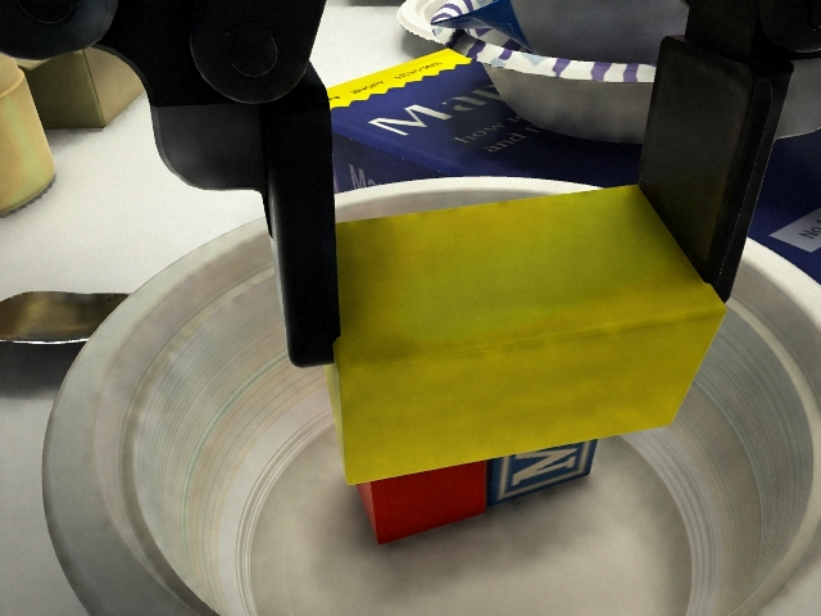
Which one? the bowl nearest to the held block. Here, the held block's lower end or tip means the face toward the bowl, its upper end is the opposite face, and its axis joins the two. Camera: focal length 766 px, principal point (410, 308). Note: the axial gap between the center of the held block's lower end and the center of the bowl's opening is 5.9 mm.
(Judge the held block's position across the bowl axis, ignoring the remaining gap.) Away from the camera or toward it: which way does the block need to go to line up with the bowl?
away
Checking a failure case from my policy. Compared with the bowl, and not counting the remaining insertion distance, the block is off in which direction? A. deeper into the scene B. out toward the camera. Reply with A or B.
B
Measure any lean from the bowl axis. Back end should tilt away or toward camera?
away
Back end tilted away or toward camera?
toward
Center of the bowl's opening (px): (459, 346)
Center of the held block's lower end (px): (489, 385)
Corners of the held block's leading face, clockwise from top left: (319, 346), (605, 301), (672, 426), (346, 488)
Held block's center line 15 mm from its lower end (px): (499, 328)
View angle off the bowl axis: 53 deg
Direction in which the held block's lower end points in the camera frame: [-0.03, 0.67, 0.74]
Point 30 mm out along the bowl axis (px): (456, 210)
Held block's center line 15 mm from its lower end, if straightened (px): (490, 313)
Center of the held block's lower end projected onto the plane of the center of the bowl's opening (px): (489, 410)
